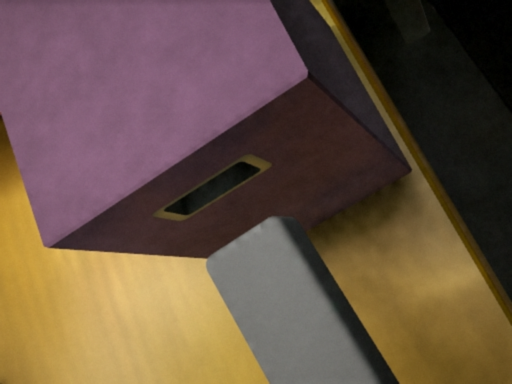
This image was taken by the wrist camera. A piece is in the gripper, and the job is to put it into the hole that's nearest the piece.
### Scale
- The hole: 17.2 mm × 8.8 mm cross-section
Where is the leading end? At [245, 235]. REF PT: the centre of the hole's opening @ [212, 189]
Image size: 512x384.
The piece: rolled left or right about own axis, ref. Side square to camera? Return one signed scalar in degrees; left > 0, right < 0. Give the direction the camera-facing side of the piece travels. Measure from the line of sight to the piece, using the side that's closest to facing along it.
25
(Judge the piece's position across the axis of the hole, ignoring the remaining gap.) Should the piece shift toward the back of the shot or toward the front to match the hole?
Toward the back
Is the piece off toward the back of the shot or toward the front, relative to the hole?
Toward the front
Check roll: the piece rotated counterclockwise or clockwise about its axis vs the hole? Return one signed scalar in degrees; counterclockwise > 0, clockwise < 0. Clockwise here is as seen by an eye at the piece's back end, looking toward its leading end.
5
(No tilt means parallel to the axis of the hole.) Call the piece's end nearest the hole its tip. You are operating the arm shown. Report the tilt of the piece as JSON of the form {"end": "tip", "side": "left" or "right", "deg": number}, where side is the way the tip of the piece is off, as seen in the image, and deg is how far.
{"end": "tip", "side": "left", "deg": 6}
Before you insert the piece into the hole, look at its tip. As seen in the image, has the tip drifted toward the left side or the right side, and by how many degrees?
The left side, 6 degrees
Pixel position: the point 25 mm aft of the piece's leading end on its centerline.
[323, 370]
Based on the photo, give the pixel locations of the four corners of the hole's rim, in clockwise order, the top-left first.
[161, 210], [240, 160], [262, 169], [188, 215]
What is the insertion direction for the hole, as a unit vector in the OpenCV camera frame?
[-0.40, -0.86, 0.32]
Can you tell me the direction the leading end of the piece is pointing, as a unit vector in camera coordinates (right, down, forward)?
[-0.49, -0.81, 0.31]
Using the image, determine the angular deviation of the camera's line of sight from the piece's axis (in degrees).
75 degrees
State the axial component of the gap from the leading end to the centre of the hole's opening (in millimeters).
10.4 mm
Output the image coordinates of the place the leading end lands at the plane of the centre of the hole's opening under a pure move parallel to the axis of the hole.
[221, 182]
